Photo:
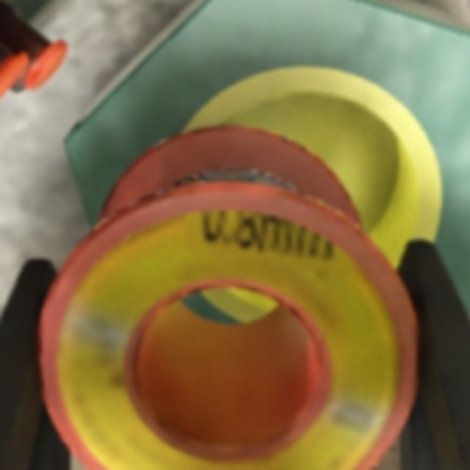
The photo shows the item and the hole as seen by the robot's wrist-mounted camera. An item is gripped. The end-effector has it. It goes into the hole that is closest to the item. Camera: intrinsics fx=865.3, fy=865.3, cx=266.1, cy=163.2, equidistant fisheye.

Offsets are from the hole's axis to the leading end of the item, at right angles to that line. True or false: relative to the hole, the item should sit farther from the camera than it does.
True
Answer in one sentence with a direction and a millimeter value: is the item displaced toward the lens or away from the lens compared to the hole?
It is displaced 1.8 mm toward the lens.
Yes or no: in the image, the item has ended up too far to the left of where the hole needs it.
Yes
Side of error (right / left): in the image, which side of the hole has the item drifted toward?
Left
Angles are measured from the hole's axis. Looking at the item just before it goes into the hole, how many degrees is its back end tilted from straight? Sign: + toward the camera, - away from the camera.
+6°
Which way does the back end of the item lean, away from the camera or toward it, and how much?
Toward the camera, 6 degrees.
